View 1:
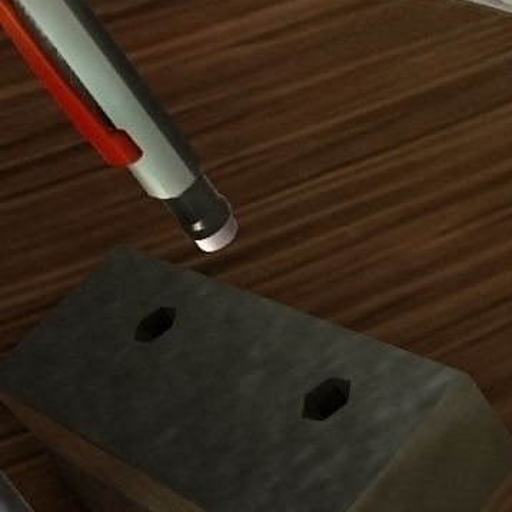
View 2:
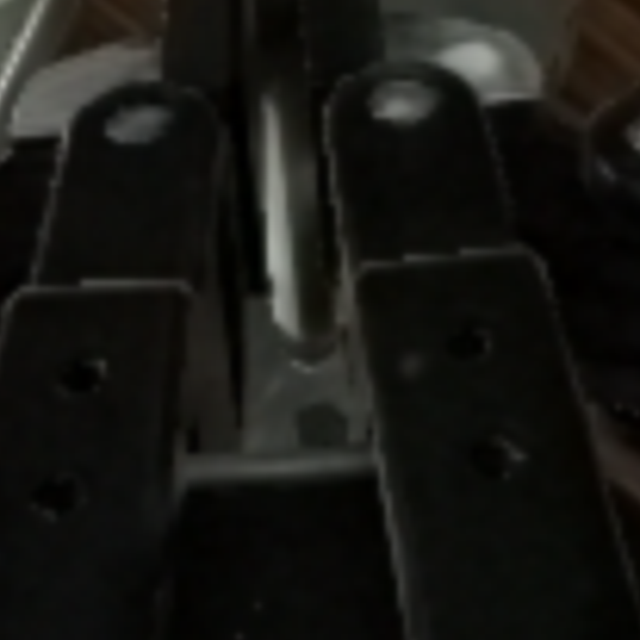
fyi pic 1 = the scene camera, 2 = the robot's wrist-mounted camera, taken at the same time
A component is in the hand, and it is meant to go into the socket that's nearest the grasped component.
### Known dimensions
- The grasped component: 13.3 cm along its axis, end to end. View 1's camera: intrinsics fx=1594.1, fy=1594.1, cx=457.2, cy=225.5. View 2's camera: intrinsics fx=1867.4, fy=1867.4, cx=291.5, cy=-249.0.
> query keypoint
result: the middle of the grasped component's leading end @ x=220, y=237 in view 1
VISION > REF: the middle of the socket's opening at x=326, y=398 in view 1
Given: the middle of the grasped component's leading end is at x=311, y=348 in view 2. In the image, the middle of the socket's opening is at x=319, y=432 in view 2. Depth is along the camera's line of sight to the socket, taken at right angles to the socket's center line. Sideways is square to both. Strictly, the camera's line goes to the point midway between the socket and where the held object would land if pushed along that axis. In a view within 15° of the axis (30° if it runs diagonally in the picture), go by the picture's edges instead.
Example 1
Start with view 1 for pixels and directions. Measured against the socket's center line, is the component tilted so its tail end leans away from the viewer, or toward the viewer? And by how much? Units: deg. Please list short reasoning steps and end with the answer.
Leading end at x=220, y=237
30 mm back along its center line: x=104, y=82
If it were straight, that would be at x=102, y=83
The difference has a component of 0.6 px toward the viewer
At about 2.89 px/mm, that's 0.6 / 2.89 = 0.2 mm
Its tail end leans asin(0.2 / 30) = 0° that way
Answer: 0°

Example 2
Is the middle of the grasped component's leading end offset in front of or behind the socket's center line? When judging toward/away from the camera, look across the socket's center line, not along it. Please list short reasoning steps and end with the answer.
View 1: leading end at x=220, y=237, socket at x=326, y=398
View 2: leading end at x=311, y=348, socket at x=319, y=432
Let g be the gap along the axis, d the offset away from view 1's camera, and s the offset to the right in view 1
s ≈ 2.2 mm
In view 1 it looks 28.0 mm out along the axis: 0.81 g + 0.59 d = 28.0
In view 2 it looks 0.1 mm across the axis (right is positive): 0.72 d + 0.7 s = 0.1
Solving: g = 36.0 mm, d = -2.0 mm
Answer: in front
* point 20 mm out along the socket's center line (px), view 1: x=261, y=315
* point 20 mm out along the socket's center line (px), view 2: x=313, y=376
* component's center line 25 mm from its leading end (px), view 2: x=303, y=263
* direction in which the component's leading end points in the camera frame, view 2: [0.05, 0.65, 0.76]
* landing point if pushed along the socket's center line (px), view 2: x=322, y=452
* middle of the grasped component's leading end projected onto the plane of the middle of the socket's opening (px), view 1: x=341, y=396

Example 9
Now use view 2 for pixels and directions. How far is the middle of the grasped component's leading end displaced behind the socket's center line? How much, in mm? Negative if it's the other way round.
-3.0

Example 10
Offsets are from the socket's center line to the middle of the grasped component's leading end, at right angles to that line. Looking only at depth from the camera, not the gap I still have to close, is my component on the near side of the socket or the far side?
It's on the near side.
